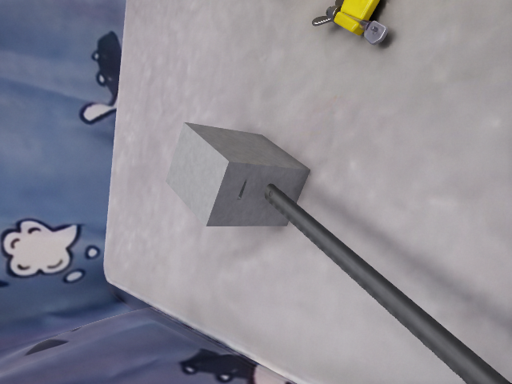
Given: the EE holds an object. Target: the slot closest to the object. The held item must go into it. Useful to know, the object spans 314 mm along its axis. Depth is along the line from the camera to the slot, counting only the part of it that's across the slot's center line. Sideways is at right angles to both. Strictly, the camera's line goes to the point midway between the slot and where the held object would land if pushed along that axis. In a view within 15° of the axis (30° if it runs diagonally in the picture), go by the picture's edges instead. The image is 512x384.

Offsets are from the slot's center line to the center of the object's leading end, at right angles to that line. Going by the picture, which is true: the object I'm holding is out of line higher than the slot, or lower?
higher
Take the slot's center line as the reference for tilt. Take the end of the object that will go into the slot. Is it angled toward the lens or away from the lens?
Away from the lens
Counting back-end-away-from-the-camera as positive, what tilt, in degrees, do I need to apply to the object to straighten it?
8 degrees
